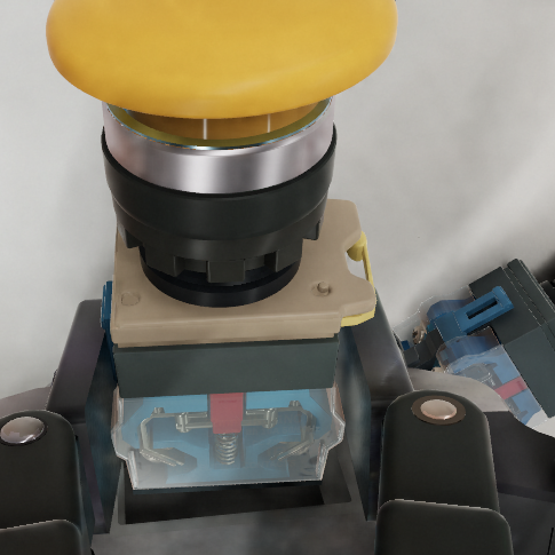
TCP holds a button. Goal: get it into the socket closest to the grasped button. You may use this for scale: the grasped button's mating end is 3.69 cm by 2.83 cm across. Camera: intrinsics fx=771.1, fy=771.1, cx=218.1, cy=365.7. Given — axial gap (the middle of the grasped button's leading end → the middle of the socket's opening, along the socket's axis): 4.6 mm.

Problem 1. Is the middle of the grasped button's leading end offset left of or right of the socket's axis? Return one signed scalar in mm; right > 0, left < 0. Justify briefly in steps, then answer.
Leading end at (223, 429), socket at (225, 448)
Gap along the axis ≈ 4.6 mm
Pushed straight in, it lands at (223, 447)
Its miss has a component of 1.8 px left
Scale that way ≈ 5.34 px/mm
Offset = 1.8 / 5.34 = 0.3 mm
Answer: -0.3

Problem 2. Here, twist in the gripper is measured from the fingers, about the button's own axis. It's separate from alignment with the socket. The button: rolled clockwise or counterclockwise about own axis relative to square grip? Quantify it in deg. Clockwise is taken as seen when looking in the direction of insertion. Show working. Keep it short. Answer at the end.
Across its leading end, its midline runs from (135, 433) to (310, 424)
Square in the fingers, that would run from (135, 431) to (310, 427)
So it's rolled about 2° counterclockwise
Answer: counterclockwise, 2 degrees

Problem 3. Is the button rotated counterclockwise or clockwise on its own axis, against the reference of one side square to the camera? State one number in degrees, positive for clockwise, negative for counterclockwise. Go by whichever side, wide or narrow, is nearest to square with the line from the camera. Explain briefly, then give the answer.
Across its leading end, its midline runs from (135, 433) to (310, 424)
Square to the camera, that would run from (135, 430) to (310, 427)
So it's rolled about 3° counterclockwise
Answer: -3

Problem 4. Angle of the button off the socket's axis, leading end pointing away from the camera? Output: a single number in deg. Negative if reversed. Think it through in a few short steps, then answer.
If it were straight, the button would be seen about 47° from end-on
It's seen about 38° from end-on
Its tail end leans 47 - 38 = 9° towards the camera, so its leading end points away from the camera
Answer: 9

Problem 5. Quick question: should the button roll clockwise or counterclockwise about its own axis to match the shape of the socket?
counterclockwise

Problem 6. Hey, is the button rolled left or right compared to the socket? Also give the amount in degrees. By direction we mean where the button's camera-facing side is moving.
left, 4 degrees
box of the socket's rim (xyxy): [115, 386, 352, 525]
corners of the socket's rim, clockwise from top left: (115, 403), (313, 386), (352, 501), (118, 525)
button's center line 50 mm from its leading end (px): (219, 202)
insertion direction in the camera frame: [0.01, 0.79, 0.62]
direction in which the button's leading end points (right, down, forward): [0.01, 0.68, 0.74]
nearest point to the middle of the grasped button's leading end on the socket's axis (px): (225, 430)
